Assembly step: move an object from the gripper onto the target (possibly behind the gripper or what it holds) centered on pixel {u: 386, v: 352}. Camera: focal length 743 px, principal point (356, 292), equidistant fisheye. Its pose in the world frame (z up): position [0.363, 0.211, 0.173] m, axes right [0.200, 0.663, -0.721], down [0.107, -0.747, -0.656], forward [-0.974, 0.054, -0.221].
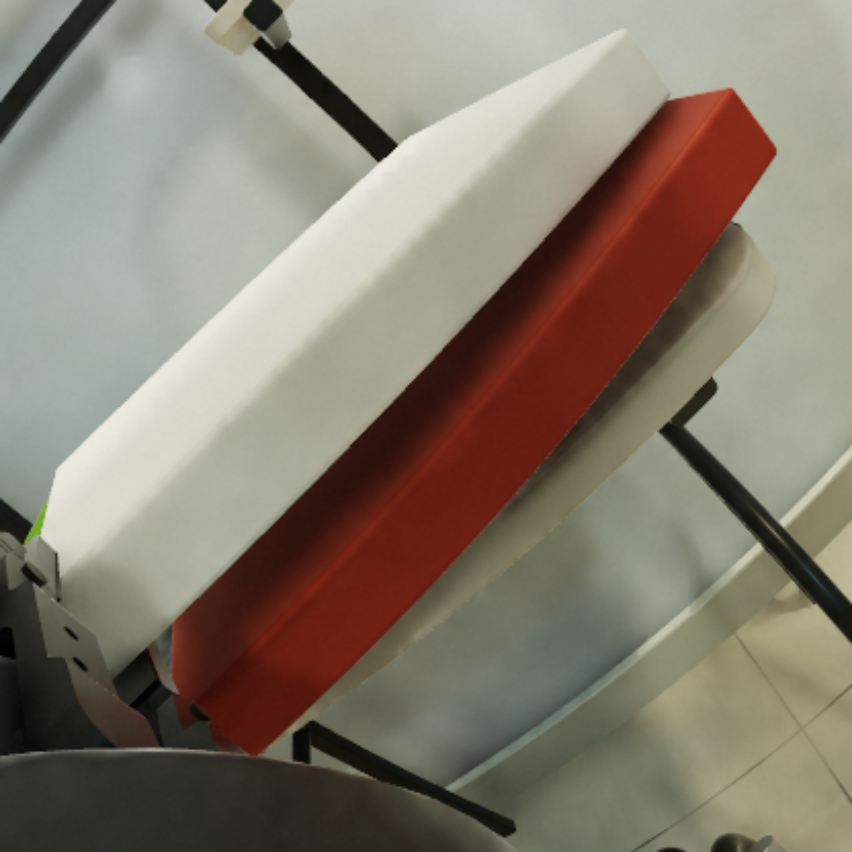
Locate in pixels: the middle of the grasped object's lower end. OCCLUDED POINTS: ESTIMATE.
(332, 344)
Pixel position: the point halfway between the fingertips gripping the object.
(65, 625)
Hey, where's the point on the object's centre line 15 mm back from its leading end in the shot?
(300, 308)
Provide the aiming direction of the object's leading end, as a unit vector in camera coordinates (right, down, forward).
[0.64, 0.74, 0.21]
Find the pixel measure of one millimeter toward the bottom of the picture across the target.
3.3
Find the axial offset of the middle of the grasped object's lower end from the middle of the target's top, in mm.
14.3 mm
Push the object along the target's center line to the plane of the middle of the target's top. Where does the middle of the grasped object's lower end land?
(366, 373)
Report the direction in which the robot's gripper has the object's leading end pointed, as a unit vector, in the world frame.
[0.00, -0.11, -0.99]
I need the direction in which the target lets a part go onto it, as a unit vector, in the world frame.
[0.00, 0.00, -1.00]
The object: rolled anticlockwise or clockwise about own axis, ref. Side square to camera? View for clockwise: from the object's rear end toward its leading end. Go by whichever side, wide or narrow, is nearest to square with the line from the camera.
anticlockwise
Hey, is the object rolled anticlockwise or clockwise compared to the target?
anticlockwise
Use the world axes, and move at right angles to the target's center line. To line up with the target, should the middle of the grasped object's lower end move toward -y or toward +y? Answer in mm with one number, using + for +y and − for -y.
8.9
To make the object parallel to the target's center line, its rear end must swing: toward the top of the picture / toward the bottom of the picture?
down
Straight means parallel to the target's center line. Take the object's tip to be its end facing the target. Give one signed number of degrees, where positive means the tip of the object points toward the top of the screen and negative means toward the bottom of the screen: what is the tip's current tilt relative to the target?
-6
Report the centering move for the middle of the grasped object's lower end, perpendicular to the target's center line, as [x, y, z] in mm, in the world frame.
[1.3, 8.9, 0.0]
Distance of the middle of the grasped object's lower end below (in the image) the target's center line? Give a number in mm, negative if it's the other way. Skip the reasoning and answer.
8.9
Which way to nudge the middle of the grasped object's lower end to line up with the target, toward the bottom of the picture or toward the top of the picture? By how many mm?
up, 8.9 mm
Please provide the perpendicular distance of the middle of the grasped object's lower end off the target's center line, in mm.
9.0 mm
